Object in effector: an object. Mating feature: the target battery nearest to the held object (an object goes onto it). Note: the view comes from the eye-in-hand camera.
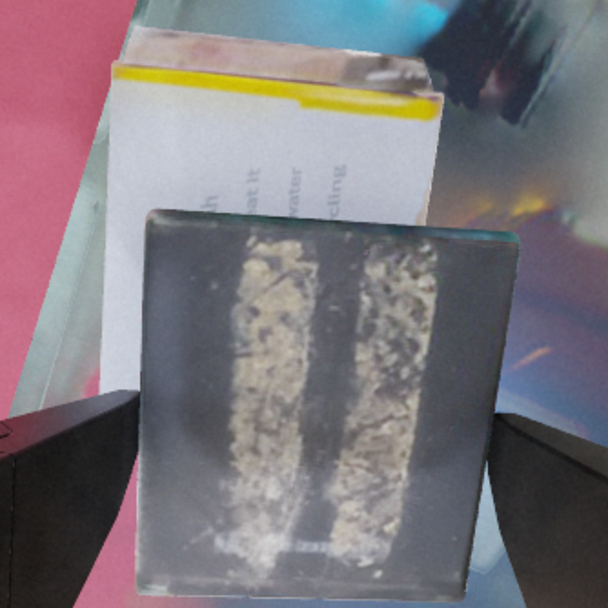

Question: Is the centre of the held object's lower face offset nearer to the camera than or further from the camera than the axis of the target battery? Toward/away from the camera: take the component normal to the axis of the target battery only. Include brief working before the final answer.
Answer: Leading end at [318, 412], target battery at [261, 281]
Gap along the axis ≈ 22.8 mm
Pushed straight on, it lands at [320, 335]
Its miss has a component of 50.5 px further from the camera
Scale that way ≈ 4.42 px/mm
Offset = 50.5 / 4.42 = 11.4 mm
So: further

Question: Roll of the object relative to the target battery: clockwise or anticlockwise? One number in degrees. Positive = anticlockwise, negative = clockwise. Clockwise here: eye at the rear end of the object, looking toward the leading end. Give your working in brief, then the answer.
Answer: Across its leading end, its midline runs from [142, 405] to [488, 418]
Matched to the target battery, that would run from [143, 402] to [487, 421]
So it's rolled about 1° anticlockwise
So: 1

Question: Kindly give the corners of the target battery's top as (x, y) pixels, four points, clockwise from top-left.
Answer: [106, 63], [447, 96], [391, 464], [95, 447]

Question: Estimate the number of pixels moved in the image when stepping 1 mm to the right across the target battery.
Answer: 5.2

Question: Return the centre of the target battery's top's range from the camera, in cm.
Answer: 18.0 cm

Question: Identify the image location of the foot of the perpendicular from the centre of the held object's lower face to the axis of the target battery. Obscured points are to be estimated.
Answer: [251, 353]
